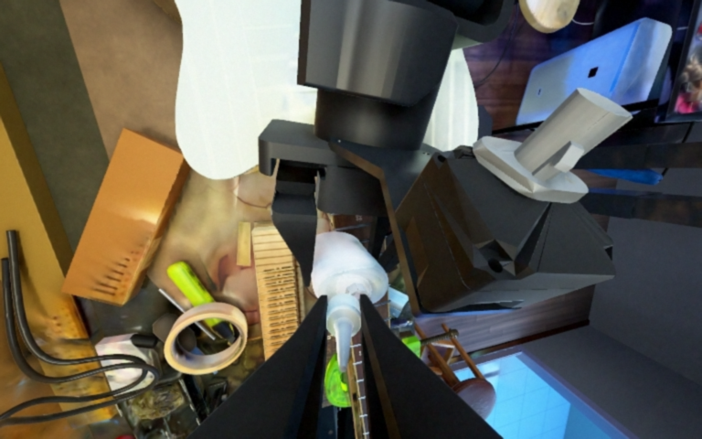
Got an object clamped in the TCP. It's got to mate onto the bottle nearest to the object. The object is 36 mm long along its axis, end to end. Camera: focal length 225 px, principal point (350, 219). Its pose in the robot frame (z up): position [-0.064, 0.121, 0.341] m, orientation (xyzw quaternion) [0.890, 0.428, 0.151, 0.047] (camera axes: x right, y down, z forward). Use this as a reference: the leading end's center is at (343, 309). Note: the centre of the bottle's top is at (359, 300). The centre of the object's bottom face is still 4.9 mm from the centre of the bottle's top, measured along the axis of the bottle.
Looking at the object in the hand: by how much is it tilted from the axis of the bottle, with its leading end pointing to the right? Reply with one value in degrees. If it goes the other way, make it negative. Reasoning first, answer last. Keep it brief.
Leading end at (343, 309)
30 mm back along its center line: (343, 356)
If it were straight, that would be at (360, 359)
The difference has a component of 15.2 px to the left
At about 2.9 px/mm, that's 15.2 / 2.9 = 5.2 mm
Its back end leans asin(5.2 / 30) = 10° that way, so its leading end points to the right
Answer: 10

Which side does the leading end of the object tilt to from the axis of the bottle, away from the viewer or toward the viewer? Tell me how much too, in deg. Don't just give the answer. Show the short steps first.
Leading end at (343, 309)
30 mm back along its center line: (343, 356)
If it were straight, that would be at (360, 359)
The difference has a component of 8.1 px toward the viewer
At about 2.26 px/mm, that's 8.1 / 2.26 = 3.6 mm
Its back end leans asin(3.6 / 30) = 7° that way, so its leading end points away from the viewer
Answer: Away, 7°

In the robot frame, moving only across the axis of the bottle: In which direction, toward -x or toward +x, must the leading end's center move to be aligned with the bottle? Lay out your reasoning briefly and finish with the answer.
Move to the right ≈ 8.7 mm, along [0.30, 0.95, 0.00]
Move away from the viewer ≈ 2.9 mm, along [0.95, -0.30, 0.00]
x: 8.7 × 0.3 + 2.9 × 0.95 = 5.4 mm
Answer: +x

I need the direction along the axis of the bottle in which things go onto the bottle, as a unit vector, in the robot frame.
[0.00, 0.00, -1.00]

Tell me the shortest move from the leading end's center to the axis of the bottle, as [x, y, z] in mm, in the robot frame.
[5.4, 7.4, 0.0]

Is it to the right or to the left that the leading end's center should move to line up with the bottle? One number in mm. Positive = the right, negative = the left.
8.7

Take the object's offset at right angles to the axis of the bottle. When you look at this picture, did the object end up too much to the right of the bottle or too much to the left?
left
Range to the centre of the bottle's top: 12.3 cm
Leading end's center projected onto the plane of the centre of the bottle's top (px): (341, 303)
